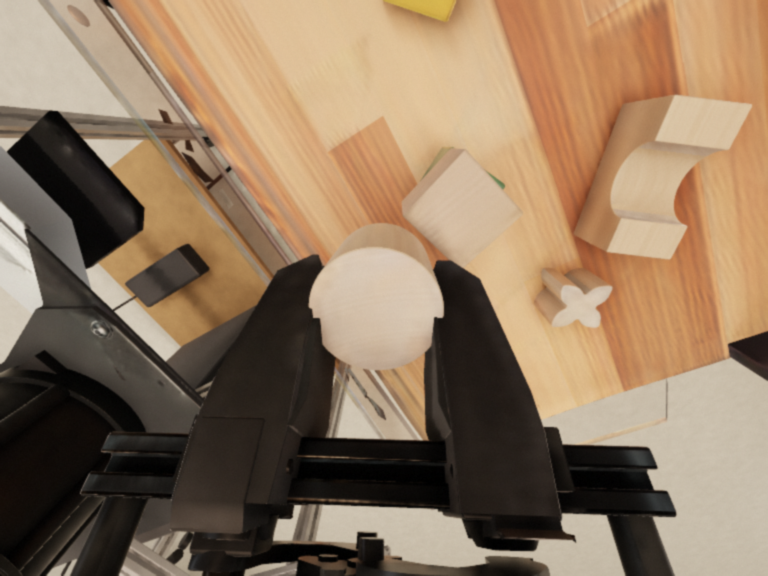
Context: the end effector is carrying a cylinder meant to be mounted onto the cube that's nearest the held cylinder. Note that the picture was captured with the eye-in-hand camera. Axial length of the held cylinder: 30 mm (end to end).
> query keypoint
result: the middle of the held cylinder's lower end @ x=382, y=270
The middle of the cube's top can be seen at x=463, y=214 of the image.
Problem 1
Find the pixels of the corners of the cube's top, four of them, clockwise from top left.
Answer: x=465, y=147, x=525, y=213, x=460, y=271, x=401, y=216

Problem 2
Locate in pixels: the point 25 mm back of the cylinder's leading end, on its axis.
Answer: x=377, y=304

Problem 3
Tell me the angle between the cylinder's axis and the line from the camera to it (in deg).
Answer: 17.4°

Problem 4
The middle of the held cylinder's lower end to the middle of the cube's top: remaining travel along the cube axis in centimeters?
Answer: 2.2 cm

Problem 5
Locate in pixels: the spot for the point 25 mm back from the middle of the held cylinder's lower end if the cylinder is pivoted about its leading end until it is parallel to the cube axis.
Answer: x=376, y=312

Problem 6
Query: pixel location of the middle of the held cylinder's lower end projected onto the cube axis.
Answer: x=478, y=231

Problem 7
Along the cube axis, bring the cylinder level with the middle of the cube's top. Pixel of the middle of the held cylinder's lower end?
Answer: x=384, y=247

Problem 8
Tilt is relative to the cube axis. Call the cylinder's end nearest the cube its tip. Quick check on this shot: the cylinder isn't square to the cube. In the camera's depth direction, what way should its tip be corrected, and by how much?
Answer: Toward the camera, 4.2°

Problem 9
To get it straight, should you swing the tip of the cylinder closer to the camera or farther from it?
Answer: closer

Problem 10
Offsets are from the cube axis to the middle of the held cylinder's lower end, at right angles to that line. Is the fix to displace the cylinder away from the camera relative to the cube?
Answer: No

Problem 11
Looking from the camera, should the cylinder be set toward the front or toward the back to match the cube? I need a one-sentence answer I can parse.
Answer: It should be set toward the front.
